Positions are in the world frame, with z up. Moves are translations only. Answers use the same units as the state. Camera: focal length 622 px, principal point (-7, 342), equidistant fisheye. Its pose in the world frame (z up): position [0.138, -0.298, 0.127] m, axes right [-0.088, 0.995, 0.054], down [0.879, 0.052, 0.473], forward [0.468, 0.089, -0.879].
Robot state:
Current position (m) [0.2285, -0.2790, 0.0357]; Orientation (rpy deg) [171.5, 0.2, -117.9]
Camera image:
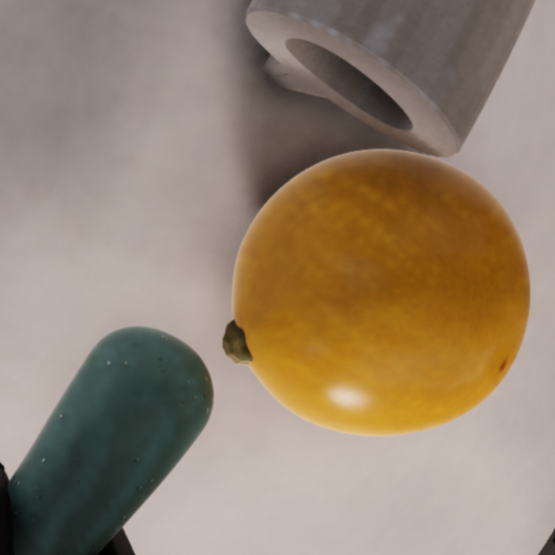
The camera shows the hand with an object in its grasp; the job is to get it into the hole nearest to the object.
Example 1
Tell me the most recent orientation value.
[171.5, 0.2, -117.9]
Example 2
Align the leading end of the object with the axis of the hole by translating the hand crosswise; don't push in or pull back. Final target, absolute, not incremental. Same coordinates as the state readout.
[0.2293, -0.2771, 0.0334]
